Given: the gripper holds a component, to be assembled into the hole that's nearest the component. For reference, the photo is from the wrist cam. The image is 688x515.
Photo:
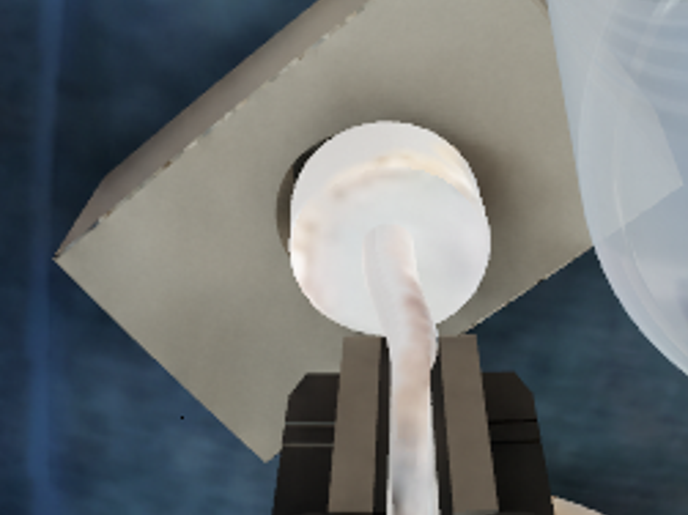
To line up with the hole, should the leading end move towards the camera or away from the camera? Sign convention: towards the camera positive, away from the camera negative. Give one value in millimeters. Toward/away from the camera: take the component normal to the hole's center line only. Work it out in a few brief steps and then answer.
Leading end at (385, 204), hole at (370, 218)
Gap along the axis ≈ 2.4 mm
Pushed straight in, it lands at (386, 198)
Its miss has a component of 22.4 px towards the camera
Scale that way ≈ 5.33 px/mm
Offset = 22.4 / 5.33 = 4.2 mm
Answer: -4.2

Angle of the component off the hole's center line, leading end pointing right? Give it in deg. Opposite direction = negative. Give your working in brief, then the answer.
Leading end at (385, 204)
50 mm back along its center line: (404, 376)
If it were straight, that would be at (360, 377)
The difference has a component of 43.0 px right
At about 7.81 px/mm, that's 43.0 / 7.81 = 5.5 mm
Its tail end leans asin(5.5 / 50) = 6° that way, so its leading end points left
Answer: -6

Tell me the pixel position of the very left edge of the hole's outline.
(275, 203)

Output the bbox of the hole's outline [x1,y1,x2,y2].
[275, 129, 466, 301]

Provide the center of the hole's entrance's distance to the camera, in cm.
20.0 cm

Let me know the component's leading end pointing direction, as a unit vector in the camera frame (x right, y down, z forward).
[-0.12, -0.42, 0.90]

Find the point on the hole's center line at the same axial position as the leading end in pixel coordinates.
(369, 225)

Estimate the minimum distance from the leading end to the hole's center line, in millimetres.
4.7 mm
